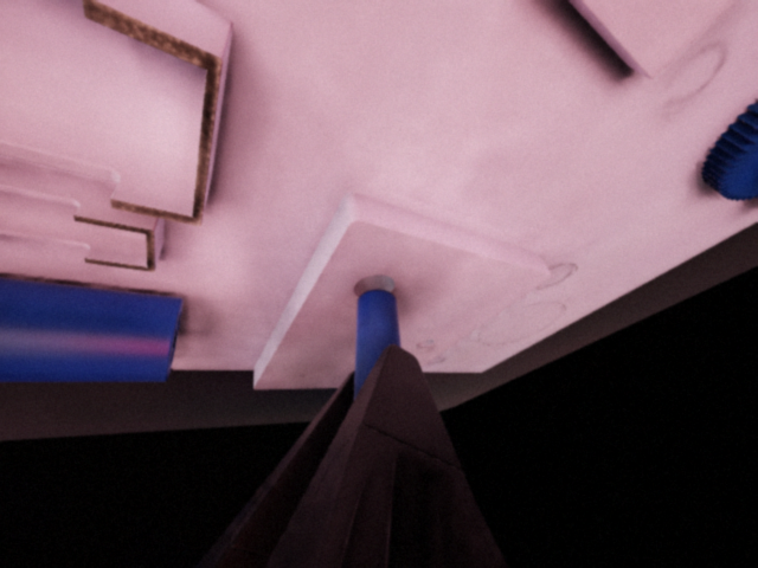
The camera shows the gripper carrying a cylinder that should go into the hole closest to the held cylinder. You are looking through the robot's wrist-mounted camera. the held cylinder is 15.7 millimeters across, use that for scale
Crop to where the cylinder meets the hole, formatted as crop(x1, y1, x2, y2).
crop(310, 250, 460, 400)
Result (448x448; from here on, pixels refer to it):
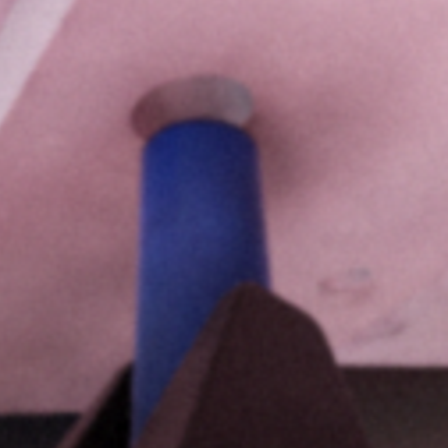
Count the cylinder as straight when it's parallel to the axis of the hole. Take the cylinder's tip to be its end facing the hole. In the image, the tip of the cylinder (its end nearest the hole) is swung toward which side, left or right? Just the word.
right
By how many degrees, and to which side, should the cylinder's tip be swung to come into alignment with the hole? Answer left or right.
8.0 degrees, left
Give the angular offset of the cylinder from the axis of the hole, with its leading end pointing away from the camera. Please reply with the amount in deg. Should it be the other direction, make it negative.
+11.1
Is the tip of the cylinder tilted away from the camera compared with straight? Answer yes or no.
yes
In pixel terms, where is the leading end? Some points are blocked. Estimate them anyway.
[200, 156]
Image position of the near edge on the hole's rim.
[184, 77]
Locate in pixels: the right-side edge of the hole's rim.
[253, 100]
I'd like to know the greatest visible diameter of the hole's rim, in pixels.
124 px
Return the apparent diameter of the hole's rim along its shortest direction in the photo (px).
69 px
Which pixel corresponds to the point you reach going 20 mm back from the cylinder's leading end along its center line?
[204, 284]
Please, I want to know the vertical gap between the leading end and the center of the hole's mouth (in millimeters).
7.2 mm
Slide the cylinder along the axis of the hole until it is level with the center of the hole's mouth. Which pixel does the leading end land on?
[190, 112]
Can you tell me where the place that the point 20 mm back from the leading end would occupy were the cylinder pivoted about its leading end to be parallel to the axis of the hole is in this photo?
[231, 296]
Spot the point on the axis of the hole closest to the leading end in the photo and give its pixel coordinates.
[202, 157]
